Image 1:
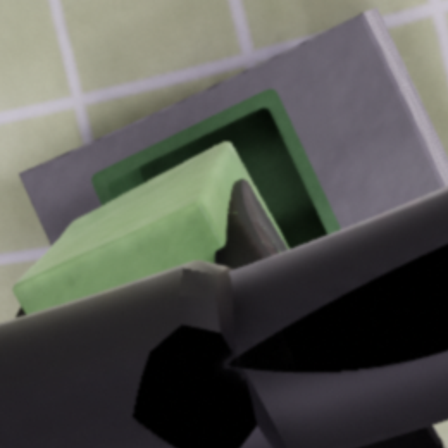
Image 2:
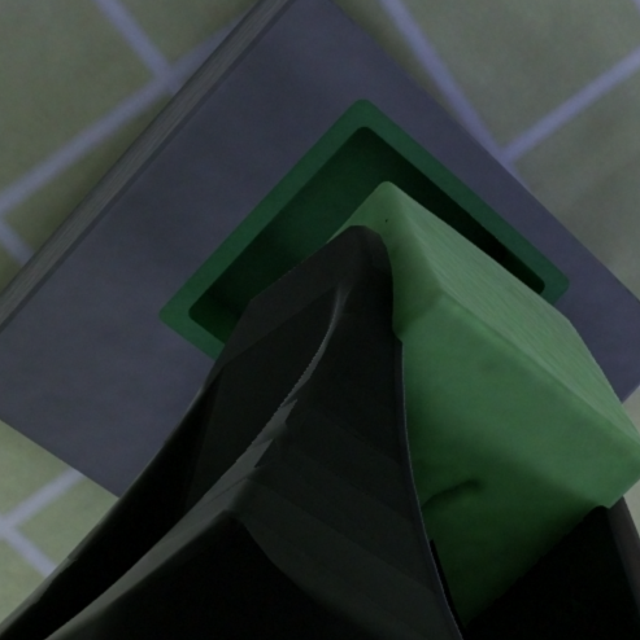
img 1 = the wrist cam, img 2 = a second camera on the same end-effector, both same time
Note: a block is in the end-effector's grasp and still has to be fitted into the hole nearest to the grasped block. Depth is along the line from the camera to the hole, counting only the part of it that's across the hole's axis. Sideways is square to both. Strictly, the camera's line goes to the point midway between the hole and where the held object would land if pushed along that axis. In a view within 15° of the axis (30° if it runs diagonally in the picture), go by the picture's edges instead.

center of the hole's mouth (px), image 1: x=221, y=229
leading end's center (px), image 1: x=190, y=259
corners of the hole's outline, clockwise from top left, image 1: x=101, y=179, x=267, y=105, x=347, y=277, x=177, y=341
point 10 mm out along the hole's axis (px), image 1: x=208, y=241
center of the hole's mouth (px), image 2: x=373, y=299
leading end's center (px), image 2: x=399, y=344
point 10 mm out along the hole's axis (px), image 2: x=385, y=319
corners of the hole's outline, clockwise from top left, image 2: x=365, y=114, x=548, y=285, x=381, y=464, x=184, y=313
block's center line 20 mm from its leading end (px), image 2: x=429, y=419
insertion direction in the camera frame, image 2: [-0.25, -0.32, 0.91]
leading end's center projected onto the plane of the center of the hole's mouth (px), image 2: x=371, y=297
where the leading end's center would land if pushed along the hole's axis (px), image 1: x=219, y=230
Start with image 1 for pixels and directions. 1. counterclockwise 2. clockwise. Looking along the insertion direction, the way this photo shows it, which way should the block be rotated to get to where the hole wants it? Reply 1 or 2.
2
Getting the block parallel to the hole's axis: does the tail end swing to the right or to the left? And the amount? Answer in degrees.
6.0 degrees left
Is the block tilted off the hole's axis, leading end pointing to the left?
yes
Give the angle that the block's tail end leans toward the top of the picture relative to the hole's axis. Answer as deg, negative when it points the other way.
-3.3
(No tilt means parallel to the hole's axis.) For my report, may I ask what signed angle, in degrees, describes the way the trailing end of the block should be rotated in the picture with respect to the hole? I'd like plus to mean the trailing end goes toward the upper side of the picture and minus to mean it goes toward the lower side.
+3.3°
